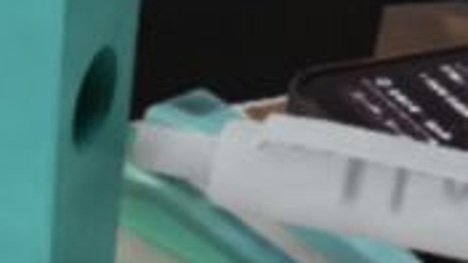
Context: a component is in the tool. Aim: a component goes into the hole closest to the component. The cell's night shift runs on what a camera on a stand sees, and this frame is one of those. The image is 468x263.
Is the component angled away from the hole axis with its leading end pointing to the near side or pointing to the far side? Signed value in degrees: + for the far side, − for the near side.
-1
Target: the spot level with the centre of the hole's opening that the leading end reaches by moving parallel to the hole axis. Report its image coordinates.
(107, 136)
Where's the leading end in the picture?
(137, 144)
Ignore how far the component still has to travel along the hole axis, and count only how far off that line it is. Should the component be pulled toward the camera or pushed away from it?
pulled
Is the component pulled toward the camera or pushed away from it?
pushed
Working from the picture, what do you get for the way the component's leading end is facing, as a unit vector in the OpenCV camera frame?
[-0.98, -0.21, -0.02]
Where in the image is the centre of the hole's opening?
(95, 100)
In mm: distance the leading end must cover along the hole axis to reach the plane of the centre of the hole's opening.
3.4 mm
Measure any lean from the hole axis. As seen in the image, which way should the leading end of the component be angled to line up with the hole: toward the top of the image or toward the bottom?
top
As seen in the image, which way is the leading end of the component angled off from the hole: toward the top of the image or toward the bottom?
bottom
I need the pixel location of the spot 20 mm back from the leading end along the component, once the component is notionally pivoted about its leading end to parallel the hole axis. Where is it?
(316, 193)
